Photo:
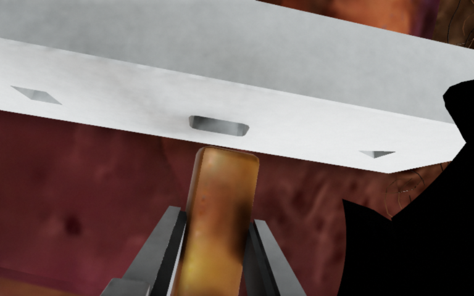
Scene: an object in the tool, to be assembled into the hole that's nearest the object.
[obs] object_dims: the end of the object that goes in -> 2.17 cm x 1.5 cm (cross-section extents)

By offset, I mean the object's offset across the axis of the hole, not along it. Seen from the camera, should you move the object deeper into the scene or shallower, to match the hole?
Deeper
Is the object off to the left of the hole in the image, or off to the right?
It's off to the right.
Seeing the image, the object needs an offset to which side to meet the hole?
The left
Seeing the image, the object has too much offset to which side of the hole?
The right
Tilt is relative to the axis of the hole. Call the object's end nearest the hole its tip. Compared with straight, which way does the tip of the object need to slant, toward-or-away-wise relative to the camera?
Away from the camera
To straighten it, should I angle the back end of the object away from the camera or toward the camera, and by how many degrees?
Toward the camera, 7.8 degrees
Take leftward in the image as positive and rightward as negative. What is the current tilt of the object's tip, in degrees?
-1.5°
